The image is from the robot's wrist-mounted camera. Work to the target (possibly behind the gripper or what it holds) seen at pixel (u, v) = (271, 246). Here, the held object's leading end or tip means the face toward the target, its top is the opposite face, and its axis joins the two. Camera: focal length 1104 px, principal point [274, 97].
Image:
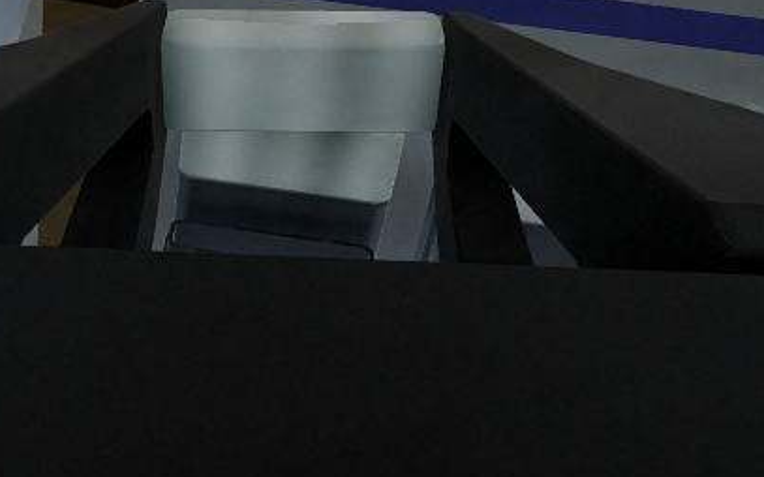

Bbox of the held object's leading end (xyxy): [160, 94, 439, 134]
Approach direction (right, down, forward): [-0.13, 0.82, 0.55]
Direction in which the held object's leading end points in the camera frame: [-0.01, 0.84, 0.54]
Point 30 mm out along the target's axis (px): [301, 75]
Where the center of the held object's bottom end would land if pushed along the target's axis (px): [262, 321]
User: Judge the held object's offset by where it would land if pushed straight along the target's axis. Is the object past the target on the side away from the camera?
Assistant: No
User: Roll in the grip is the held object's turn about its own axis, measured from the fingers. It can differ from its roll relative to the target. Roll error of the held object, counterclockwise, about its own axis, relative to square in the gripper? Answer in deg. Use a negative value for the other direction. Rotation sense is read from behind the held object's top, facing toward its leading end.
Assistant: 2
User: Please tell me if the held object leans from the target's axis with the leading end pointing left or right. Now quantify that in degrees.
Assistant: Right, 7°
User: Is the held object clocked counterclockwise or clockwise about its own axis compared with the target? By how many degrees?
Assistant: Counterclockwise, 4°
